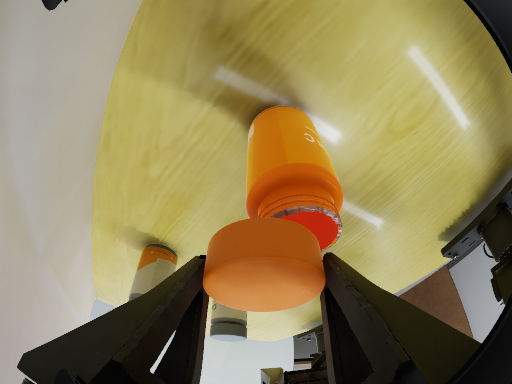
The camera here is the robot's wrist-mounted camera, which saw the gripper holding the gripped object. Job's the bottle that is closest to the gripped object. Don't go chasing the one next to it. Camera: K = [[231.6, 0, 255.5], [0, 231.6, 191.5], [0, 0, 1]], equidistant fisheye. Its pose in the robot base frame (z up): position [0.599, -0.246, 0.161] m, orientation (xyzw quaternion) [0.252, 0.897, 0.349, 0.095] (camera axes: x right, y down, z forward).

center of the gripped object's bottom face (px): (263, 255)
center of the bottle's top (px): (300, 237)
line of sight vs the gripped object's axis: 56°
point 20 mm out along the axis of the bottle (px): (306, 275)
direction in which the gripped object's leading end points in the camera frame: [0.01, -0.64, 0.77]

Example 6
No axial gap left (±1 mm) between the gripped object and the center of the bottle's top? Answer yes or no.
no
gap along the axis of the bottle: 7.3 mm
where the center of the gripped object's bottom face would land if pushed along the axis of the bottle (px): (263, 242)
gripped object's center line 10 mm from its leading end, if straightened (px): (264, 274)

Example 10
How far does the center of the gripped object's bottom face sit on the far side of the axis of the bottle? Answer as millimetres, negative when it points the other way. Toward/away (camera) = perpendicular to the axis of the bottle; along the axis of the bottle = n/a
+1.0

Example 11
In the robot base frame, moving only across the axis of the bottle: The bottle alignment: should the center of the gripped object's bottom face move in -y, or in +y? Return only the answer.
+y

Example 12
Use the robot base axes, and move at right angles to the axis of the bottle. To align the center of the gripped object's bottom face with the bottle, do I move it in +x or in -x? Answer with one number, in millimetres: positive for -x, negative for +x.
+16.6

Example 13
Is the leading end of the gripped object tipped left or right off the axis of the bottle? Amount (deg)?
0°

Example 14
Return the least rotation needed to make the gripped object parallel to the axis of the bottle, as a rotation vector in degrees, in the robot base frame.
[-3, 1, 0]

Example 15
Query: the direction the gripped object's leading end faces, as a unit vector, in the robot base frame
[0.01, 0.04, -1.00]

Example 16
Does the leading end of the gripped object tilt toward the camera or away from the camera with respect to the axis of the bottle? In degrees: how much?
3° away

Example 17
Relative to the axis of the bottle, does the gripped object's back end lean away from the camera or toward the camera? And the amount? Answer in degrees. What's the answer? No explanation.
3° toward

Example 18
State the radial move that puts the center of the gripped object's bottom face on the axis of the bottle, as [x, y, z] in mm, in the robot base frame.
[-16.6, 6.0, 0.0]
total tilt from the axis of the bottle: 3°
